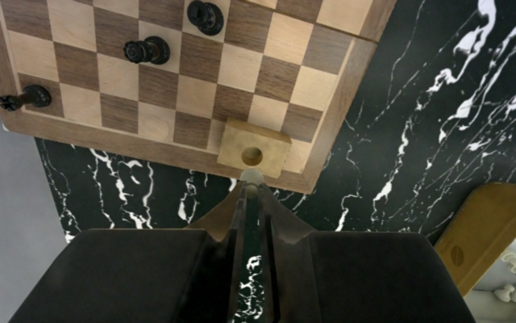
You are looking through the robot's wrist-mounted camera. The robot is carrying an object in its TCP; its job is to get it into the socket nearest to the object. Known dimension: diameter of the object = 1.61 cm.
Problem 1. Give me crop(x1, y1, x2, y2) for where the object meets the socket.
crop(190, 130, 290, 230)
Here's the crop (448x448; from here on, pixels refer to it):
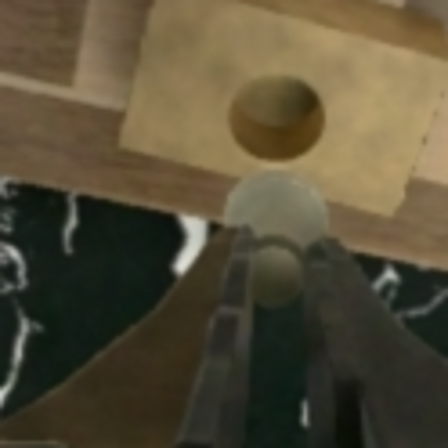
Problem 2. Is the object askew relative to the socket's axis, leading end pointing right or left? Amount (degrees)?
right, 1 degree
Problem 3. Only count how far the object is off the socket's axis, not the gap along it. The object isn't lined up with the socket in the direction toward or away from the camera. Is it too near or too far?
Too far
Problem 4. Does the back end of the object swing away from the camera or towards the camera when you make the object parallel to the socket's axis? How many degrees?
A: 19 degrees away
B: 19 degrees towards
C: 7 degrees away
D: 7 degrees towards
C
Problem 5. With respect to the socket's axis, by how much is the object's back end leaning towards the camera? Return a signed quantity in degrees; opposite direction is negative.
7
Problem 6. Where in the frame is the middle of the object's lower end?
(276, 215)
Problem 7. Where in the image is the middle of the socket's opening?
(276, 119)
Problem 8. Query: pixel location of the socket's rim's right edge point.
(325, 120)
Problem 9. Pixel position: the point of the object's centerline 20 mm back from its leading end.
(273, 275)
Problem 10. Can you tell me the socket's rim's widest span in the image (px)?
97 px
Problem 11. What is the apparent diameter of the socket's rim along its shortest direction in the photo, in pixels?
87 px
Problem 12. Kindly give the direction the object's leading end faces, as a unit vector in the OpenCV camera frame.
[-0.01, -0.35, 0.94]
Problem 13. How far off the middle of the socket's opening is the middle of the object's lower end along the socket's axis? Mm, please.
30.7 mm
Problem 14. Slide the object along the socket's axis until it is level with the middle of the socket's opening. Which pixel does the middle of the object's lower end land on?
(277, 128)
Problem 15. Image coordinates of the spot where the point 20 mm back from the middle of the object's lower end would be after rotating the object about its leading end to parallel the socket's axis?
(274, 289)
